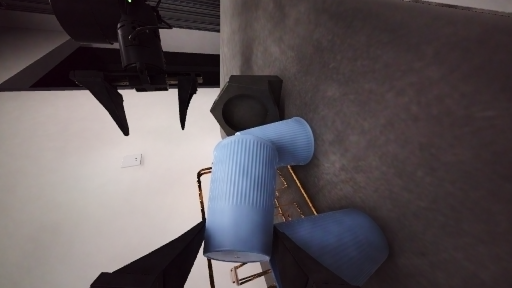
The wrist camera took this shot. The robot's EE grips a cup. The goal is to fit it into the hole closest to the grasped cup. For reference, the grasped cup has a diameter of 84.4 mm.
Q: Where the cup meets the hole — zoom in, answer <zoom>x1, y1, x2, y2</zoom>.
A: <zoom>140, 8, 420, 288</zoom>
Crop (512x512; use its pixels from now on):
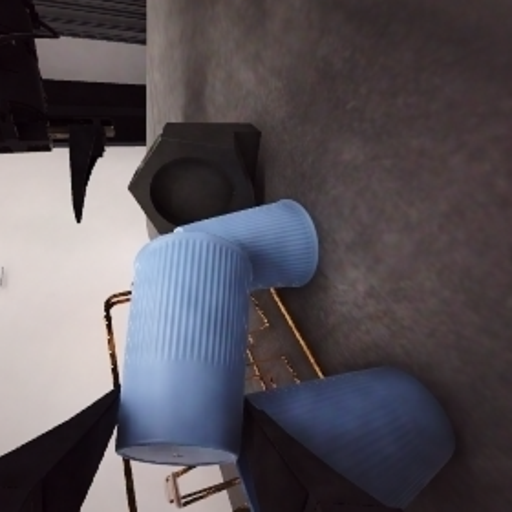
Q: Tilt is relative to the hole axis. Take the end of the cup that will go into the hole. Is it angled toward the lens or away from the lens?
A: Toward the lens
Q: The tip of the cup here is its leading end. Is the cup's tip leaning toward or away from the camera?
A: It's leaning toward the camera.
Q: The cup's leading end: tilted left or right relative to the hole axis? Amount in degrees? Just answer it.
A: Left, 1°
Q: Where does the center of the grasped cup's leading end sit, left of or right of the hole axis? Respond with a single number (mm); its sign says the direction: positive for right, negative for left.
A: 9.2
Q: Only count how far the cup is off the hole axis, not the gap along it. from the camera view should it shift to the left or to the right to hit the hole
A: to the left
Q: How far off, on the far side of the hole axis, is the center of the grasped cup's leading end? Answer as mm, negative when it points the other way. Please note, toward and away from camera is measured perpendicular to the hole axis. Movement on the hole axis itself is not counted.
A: -7.8
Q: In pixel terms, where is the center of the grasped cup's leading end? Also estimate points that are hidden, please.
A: [193, 273]
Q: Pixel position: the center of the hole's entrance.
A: [192, 197]
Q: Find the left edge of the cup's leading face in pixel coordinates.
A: [133, 267]
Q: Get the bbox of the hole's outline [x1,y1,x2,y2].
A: [149, 157, 234, 229]
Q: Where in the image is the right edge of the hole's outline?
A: [233, 202]
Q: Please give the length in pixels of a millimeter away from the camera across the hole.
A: 0.8
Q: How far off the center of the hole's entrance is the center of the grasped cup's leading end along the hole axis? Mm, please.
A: Unclear from this far: about 87 to 118 mm. A closer look would settle it.
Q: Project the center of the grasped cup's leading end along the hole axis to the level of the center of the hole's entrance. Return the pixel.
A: [202, 191]
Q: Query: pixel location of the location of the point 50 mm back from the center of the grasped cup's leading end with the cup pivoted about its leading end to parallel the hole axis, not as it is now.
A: [186, 337]
